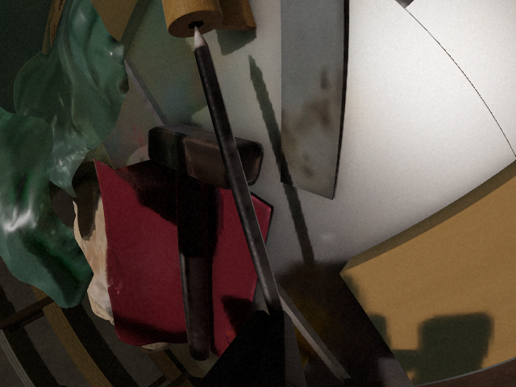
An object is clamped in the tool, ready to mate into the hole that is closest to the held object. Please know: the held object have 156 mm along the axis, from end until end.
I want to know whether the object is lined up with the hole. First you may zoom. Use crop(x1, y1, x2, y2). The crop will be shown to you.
crop(150, 0, 270, 120)
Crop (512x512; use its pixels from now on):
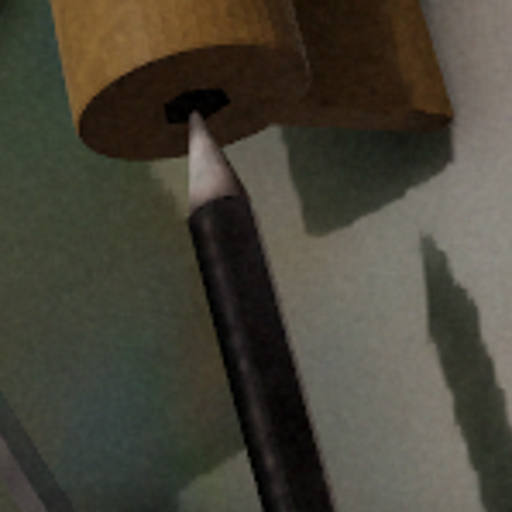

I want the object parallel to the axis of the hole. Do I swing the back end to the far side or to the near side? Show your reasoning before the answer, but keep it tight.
If it were straight, the object would be seen about 63° from end-on
It's seen about 59° from end-on
Its back end leans 63 - 59 = 4° to the near side, so its leading end points to the far side
Answer: far side

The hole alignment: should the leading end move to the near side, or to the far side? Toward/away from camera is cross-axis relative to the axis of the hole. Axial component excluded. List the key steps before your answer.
Leading end at (195, 113), hole at (194, 106)
Gap along the axis ≈ 5.9 mm
Pushed straight in, it lands at (184, 68)
Its miss has a component of 38.9 px to the near side
Scale that way ≈ 4.13 px/mm
Offset = 38.9 / 4.13 = 9.4 mm
Answer: far side
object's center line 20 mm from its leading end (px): (237, 275)
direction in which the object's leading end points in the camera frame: [-0.27, -0.96, -0.12]
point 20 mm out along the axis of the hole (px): (231, 258)
